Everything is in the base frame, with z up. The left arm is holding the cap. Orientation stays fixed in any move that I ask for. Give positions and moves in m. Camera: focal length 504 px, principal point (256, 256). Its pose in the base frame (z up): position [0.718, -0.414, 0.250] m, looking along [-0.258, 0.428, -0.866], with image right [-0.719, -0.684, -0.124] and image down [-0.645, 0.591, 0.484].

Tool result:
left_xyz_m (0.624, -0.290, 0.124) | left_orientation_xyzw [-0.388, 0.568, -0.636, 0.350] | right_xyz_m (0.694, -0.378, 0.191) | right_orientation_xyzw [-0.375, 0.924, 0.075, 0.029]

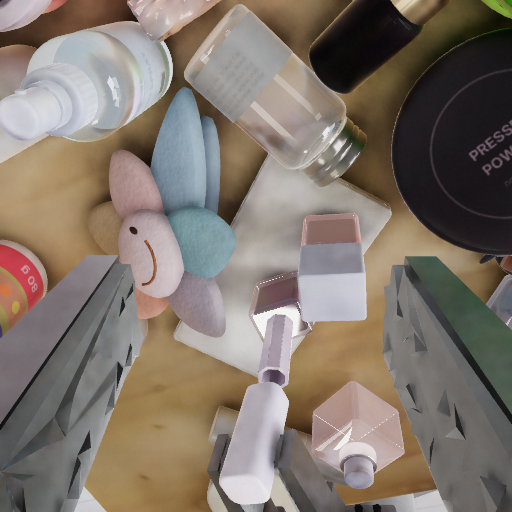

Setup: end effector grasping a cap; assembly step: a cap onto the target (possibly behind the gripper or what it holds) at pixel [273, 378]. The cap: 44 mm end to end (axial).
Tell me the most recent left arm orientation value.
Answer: [-0.388, 0.568, -0.636, 0.350]
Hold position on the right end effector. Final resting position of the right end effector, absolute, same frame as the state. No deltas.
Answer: (0.694, -0.378, 0.191)
